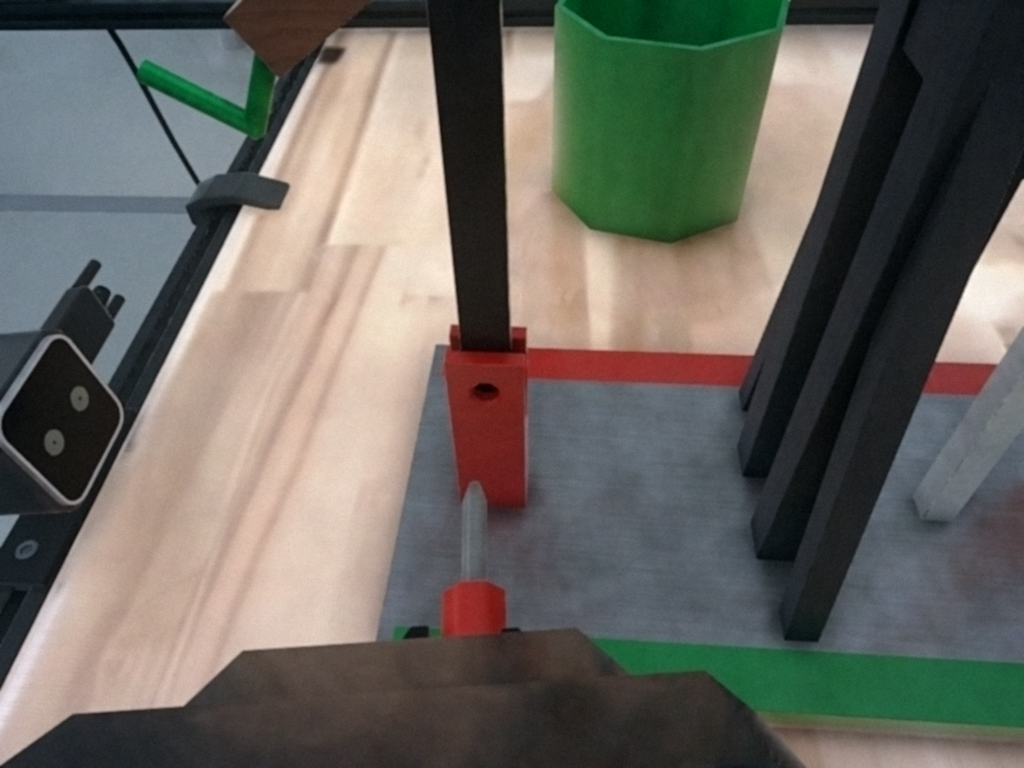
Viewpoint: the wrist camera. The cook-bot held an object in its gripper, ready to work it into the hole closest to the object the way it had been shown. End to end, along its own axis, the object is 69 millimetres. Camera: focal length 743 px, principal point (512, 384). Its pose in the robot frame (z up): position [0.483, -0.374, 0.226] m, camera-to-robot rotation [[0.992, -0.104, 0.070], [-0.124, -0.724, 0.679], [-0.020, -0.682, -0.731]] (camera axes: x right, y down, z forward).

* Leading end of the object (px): (474, 483)
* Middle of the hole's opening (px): (485, 394)
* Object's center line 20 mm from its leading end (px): (474, 548)
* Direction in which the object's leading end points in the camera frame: [-0.04, -0.69, 0.72]
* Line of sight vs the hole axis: 48°
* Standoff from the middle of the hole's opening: 28.3 mm
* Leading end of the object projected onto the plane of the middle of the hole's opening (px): (485, 401)
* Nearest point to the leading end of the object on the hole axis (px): (475, 475)
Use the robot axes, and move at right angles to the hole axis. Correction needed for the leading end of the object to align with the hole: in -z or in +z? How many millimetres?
3.2 mm +z
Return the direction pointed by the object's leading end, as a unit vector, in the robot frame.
[0.09, 0.99, -0.06]
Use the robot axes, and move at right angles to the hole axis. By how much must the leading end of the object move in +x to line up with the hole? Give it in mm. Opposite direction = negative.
0.3
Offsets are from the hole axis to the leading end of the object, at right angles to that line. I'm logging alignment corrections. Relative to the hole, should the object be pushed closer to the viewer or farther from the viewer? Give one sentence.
It should be pushed closer to the viewer.
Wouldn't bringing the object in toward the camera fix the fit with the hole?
Yes
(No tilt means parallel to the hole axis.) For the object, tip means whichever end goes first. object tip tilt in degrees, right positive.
-6
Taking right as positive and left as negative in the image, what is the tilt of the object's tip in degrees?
-6°
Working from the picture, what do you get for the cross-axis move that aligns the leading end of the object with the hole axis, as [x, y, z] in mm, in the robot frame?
[0.3, -0.1, 3.2]
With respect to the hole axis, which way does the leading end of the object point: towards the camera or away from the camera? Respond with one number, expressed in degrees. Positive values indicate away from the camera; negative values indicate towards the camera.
4
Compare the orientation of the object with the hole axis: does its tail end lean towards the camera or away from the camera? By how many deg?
4° towards
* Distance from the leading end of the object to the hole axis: 3.2 mm
